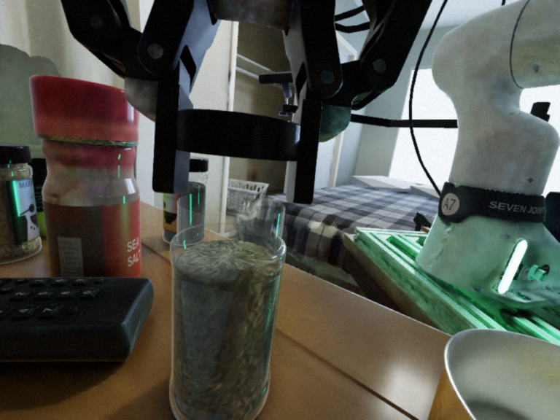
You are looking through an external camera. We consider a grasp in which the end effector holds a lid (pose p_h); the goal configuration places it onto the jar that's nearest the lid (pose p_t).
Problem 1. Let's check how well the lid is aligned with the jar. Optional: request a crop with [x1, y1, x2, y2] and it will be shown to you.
[100, 40, 370, 310]
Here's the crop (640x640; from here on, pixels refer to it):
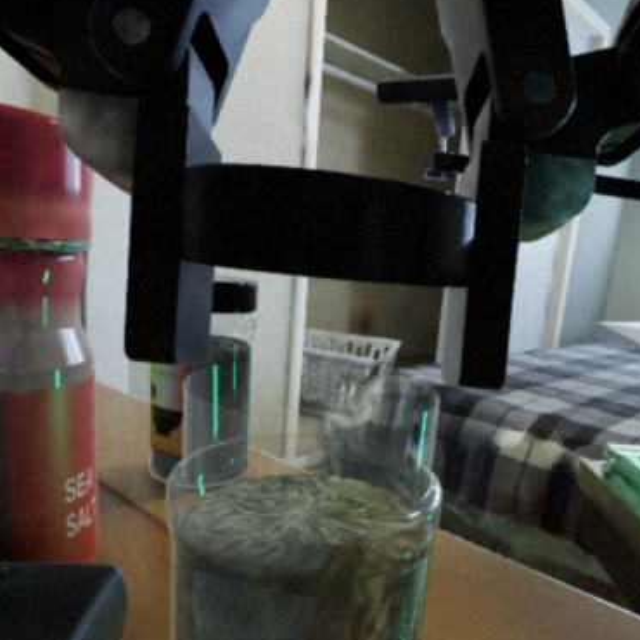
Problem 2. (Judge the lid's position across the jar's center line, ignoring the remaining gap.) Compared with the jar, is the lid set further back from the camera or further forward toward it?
Further back
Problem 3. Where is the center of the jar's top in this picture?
(311, 470)
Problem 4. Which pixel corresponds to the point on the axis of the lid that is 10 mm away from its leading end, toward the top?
(334, 208)
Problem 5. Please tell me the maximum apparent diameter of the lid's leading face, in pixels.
289 px
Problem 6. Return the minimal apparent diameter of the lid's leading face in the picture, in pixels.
10 px
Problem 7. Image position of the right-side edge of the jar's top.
(440, 476)
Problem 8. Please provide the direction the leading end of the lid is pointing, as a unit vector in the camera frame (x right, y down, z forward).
[-0.10, 0.97, 0.23]
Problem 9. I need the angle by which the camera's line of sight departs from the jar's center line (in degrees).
68.7°
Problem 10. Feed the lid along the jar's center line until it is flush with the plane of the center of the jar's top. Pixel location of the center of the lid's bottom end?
(317, 461)
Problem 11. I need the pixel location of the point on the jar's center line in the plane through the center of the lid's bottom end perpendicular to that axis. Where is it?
(324, 274)
